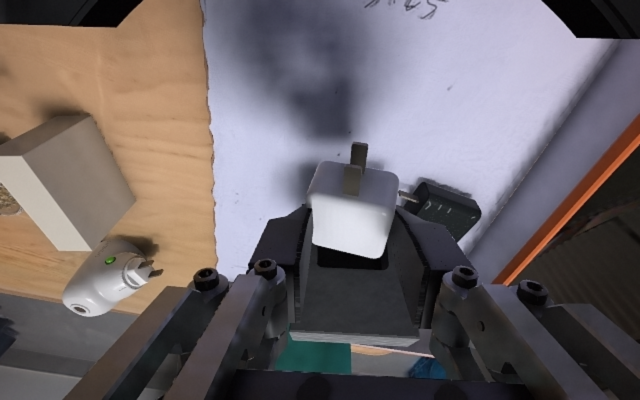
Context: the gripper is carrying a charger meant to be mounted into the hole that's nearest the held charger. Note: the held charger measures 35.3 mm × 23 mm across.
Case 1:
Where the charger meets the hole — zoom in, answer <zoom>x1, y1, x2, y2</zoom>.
<zoom>240, 120, 430, 310</zoom>
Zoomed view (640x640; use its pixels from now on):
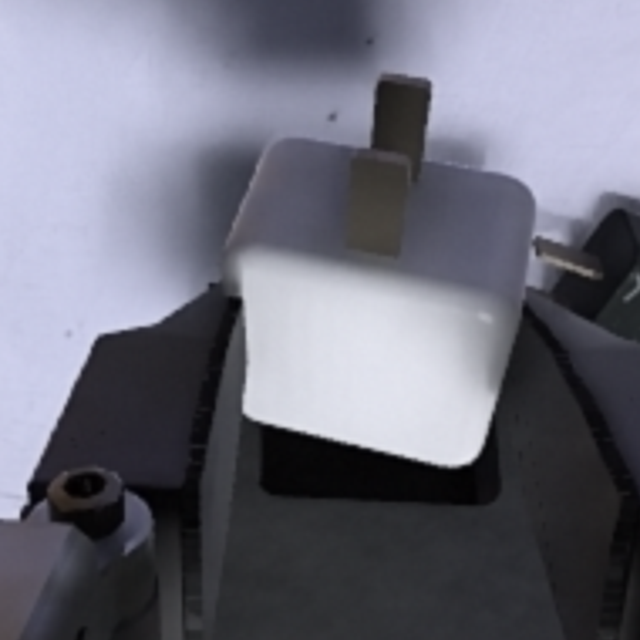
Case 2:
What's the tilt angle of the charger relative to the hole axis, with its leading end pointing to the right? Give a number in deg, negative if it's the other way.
+2.2
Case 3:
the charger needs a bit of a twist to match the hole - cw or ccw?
ccw
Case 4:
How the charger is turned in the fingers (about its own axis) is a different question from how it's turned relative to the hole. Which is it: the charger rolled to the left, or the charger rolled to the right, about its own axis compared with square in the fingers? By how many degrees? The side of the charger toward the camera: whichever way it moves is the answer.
left, 13.1°
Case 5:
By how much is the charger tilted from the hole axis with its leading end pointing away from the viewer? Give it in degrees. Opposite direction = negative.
-4.8
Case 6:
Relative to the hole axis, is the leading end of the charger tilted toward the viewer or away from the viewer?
toward
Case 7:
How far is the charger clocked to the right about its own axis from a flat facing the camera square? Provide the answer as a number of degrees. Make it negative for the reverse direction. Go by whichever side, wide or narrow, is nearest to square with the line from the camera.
-7.6
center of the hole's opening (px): (378,425)
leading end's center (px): (365,385)
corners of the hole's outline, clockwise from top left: (264,351), (490,361), (503,507), (255,495)
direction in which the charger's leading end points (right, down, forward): [0.02, 0.63, 0.78]
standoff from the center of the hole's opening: 12.4 mm
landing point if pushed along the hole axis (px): (359,421)
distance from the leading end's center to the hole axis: 3.0 mm
